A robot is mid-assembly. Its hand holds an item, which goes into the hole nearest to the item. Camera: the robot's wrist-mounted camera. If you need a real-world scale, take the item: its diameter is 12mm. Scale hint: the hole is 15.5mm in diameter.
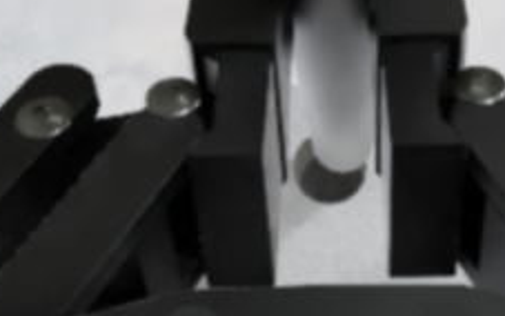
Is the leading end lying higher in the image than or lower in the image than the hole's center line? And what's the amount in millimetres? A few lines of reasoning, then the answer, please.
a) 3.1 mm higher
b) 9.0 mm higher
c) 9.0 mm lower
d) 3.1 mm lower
Leading end at x=342, y=142, hole at x=329, y=166
Gap along the axis ≈ 14.0 mm
Pushed straight in, it lands at x=343, y=152
Its miss has a component of 14.6 px up in the image
Scale that way ≈ 4.69 px/mm
Offset = 14.6 / 4.69 = 3.1 mm
Final answer: a

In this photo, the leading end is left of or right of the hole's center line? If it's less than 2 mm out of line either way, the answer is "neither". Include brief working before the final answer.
Leading end at x=342, y=142, hole at x=329, y=166
Gap along the axis ≈ 14.0 mm
Pushed straight in, it lands at x=343, y=152
Its miss has a component of 13.4 px right
Scale that way ≈ 4.72 px/mm
Offset = 13.4 / 4.72 = 2.8 mm
Final answer: Right

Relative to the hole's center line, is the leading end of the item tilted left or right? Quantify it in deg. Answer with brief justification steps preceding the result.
Leading end at x=342, y=142
50 mm back along its center line: x=339, y=95
If it were straight, that would be at x=341, y=98
The difference has a component of 1.5 px left
At about 6.29 px/mm, that's 1.5 / 6.29 = 0.2 mm
Its tail end leans asin(0.2 / 50) = 0° that way
Final answer: 0 degrees

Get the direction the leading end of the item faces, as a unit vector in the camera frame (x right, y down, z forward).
[0.00, 0.20, 0.98]

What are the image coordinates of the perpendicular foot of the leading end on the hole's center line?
x=328, y=158
